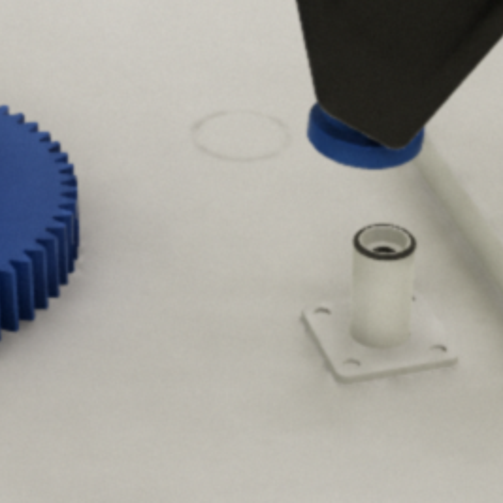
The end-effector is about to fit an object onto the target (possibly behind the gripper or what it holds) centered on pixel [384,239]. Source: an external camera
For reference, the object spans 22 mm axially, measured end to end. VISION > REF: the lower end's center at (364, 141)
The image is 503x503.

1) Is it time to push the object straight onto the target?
Not yet. Swing the object's back end 3 degrees left, pivoting on its lower end. Shift the object 3 mm right and 6 mm farther from the camera. Then push it straight on.
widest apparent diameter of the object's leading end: 117 px
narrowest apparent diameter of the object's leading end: 57 px
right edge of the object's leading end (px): (422, 147)
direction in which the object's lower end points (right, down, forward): [-0.16, 0.80, 0.58]
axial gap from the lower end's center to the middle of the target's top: 19 mm
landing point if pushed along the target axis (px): (358, 264)
